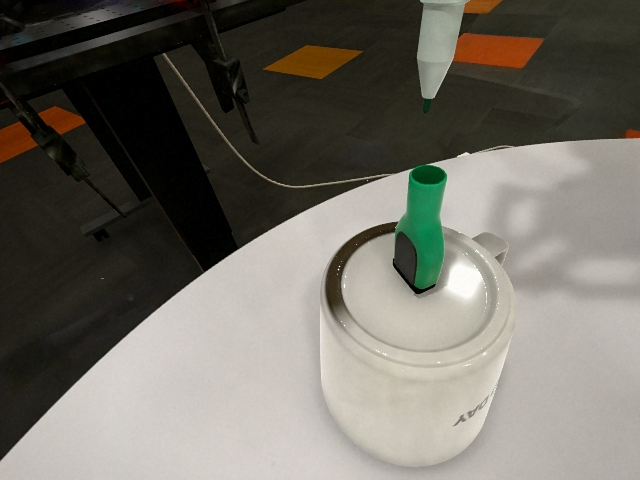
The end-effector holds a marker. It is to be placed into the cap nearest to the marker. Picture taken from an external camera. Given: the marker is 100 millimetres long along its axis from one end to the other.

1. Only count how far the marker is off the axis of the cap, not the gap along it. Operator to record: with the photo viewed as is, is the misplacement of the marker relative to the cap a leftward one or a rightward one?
Leftward
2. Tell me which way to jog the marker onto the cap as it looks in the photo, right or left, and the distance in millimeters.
Right, 3 millimeters
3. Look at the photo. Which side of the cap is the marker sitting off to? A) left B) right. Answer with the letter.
A
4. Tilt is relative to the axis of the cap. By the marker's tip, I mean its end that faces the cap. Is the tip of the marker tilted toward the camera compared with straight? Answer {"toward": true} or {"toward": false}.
{"toward": true}
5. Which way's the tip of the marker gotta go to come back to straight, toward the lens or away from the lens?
Away
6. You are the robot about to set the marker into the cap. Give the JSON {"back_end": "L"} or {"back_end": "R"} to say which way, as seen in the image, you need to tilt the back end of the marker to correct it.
{"back_end": "L"}
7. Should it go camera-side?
Yes.
